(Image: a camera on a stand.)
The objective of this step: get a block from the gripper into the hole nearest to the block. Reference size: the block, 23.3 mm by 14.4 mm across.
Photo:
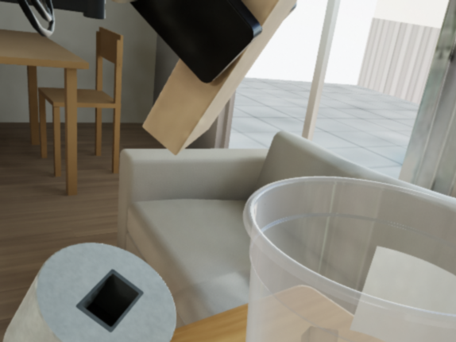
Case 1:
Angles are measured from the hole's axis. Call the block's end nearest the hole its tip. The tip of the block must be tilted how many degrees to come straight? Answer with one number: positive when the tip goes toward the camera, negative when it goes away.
+10°

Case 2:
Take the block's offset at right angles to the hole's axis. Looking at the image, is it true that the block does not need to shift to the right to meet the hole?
No

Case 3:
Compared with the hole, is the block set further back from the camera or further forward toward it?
Further back

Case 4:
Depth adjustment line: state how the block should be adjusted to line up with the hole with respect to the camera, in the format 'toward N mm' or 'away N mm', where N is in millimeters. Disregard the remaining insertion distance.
toward 5.4 mm

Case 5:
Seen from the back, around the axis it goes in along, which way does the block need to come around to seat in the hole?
Counterclockwise
